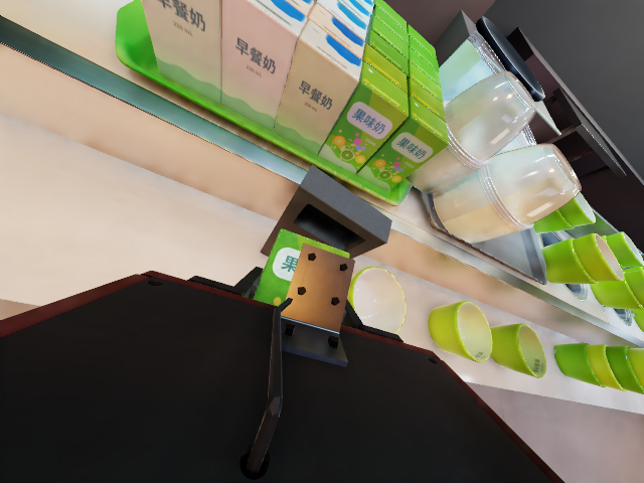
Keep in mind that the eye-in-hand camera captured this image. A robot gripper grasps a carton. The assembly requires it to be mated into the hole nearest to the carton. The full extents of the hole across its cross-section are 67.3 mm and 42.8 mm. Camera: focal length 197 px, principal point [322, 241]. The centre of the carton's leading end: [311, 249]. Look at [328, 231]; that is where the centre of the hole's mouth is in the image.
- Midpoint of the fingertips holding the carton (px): [296, 295]
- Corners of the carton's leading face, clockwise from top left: [280, 227], [350, 252], [334, 267], [276, 247]
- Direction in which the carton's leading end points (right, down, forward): [0.23, -0.84, 0.49]
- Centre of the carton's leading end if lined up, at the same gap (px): [319, 252]
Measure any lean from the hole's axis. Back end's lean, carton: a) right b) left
a
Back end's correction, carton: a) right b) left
b
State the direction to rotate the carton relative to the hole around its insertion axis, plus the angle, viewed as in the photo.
clockwise, 10°
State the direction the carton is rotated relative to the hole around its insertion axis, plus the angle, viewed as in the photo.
counterclockwise, 10°
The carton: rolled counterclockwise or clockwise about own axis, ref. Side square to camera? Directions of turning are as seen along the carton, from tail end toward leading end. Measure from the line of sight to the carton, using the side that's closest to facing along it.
Clockwise
